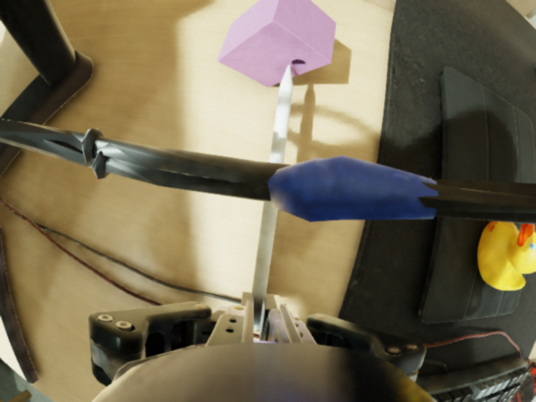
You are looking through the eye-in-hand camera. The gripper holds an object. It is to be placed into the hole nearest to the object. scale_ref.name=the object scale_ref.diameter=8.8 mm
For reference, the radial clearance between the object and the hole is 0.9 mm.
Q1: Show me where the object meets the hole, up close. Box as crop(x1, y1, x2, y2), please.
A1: crop(230, 20, 330, 120)
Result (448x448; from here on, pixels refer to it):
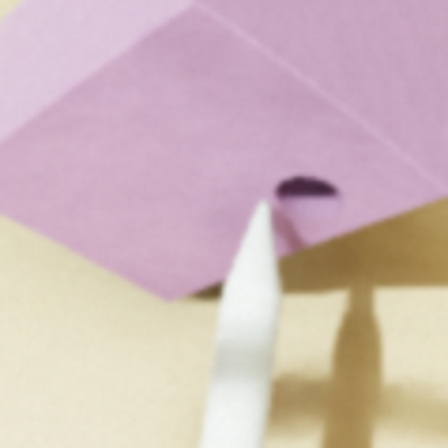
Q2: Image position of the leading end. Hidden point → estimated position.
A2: (264,203)
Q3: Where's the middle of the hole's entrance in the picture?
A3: (310,197)
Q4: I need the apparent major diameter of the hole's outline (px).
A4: 71 px
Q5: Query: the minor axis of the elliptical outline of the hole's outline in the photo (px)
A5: 38 px
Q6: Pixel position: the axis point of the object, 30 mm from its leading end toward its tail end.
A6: (242,374)
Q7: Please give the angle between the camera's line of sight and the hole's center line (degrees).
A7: 55°
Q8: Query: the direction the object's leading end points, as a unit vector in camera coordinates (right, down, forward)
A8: [0.13, -0.99, 0.03]
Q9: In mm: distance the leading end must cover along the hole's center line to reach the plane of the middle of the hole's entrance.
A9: 2 mm
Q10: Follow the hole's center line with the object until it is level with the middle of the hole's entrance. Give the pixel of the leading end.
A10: (266,195)
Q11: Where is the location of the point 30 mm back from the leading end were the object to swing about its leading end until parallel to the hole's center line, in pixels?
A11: (226,369)
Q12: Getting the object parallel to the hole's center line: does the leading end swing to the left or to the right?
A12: right
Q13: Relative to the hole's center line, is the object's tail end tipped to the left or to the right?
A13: right
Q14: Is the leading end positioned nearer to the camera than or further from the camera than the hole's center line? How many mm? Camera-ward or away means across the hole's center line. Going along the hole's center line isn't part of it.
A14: further, 2 mm
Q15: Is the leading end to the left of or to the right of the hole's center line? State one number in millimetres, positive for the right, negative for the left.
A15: -7
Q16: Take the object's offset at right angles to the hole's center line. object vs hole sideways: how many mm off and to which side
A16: 7 mm, left
